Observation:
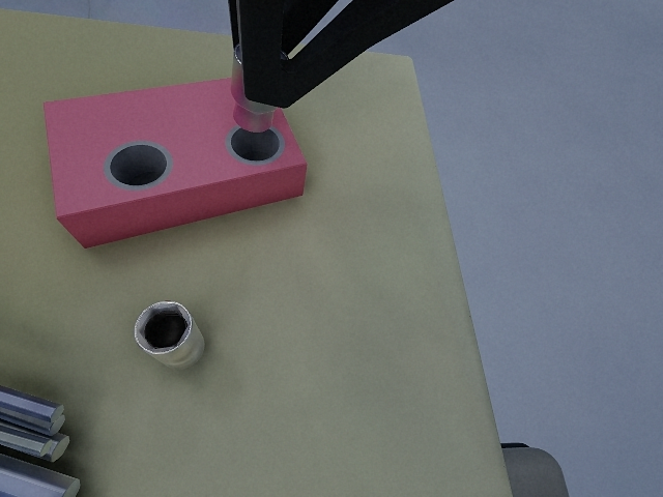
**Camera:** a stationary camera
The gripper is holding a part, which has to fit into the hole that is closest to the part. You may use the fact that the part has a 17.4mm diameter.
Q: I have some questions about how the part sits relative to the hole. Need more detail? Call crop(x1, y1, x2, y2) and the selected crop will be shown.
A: crop(190, 80, 300, 190)
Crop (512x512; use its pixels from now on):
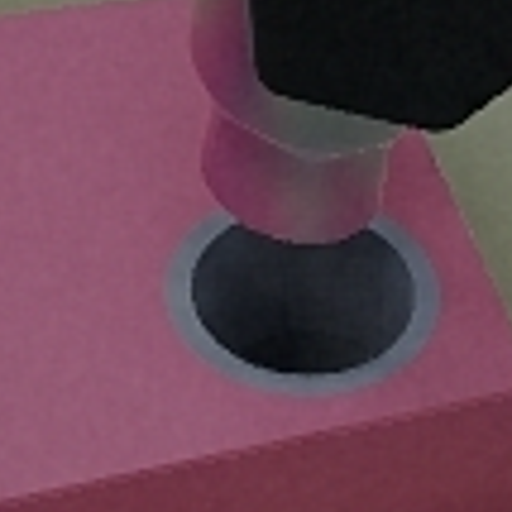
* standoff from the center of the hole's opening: 8.3 mm
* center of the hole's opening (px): x=304, y=290
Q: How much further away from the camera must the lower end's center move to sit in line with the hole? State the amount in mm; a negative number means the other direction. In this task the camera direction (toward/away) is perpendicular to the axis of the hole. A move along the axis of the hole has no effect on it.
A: -4.0
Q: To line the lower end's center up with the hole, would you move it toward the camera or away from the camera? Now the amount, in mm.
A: toward, 4.0 mm
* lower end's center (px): x=292, y=177
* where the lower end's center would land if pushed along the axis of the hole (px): x=296, y=253
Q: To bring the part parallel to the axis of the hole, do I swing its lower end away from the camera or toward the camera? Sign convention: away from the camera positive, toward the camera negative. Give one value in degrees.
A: 0.3
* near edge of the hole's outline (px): x=308, y=375
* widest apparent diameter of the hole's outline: 224 px
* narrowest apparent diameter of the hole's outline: 165 px
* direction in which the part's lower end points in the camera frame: [-0.30, 0.47, 0.83]
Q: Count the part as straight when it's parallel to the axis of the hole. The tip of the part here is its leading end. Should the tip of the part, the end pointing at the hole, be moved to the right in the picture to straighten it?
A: Yes
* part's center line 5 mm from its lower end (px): x=300, y=127
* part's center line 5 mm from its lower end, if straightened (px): x=290, y=126
